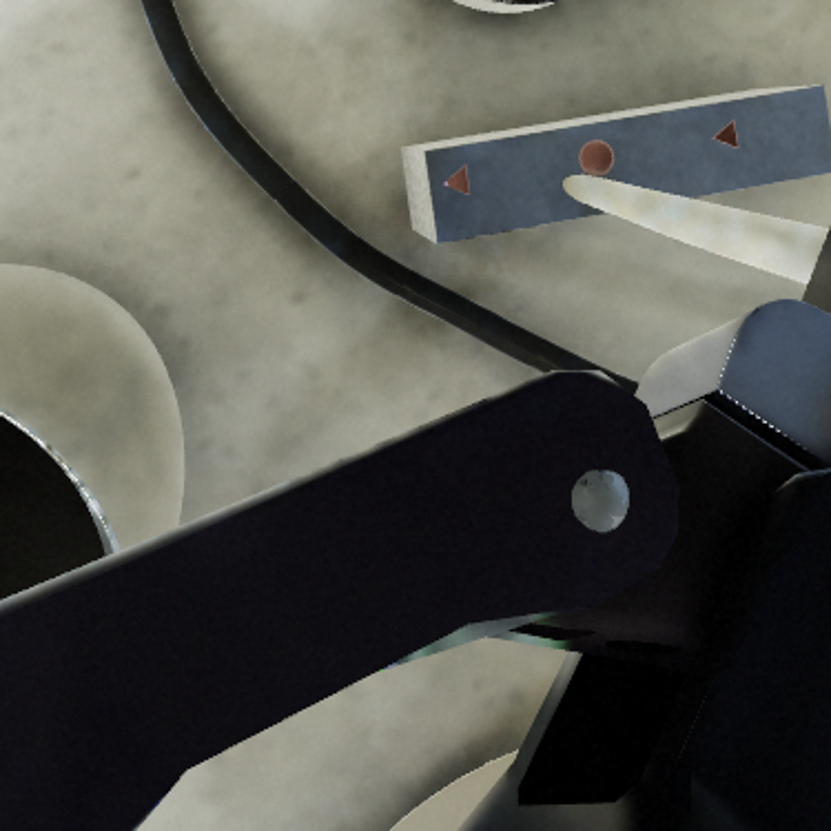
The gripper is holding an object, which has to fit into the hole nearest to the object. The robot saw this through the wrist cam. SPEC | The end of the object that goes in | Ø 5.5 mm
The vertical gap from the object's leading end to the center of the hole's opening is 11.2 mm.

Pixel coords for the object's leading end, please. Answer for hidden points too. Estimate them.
[568, 183]
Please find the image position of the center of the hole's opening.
[596, 158]
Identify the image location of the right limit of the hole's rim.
[612, 157]
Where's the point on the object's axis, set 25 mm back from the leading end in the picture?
[591, 190]
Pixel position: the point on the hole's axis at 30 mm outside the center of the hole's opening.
[630, 161]
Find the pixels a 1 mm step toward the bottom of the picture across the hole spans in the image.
4.6
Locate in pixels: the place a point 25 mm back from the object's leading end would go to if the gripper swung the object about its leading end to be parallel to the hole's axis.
[594, 188]
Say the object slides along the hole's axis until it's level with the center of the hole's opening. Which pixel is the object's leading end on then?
[557, 181]
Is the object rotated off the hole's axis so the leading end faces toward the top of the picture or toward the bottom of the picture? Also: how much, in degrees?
1 deg up
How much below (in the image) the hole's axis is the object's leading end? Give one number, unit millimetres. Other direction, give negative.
5
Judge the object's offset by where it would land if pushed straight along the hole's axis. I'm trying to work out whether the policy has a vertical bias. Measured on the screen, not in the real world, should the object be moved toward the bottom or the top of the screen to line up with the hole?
Top
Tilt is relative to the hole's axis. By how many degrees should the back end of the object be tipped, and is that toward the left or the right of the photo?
2°, toward the right.
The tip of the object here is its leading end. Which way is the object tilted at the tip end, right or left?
Right
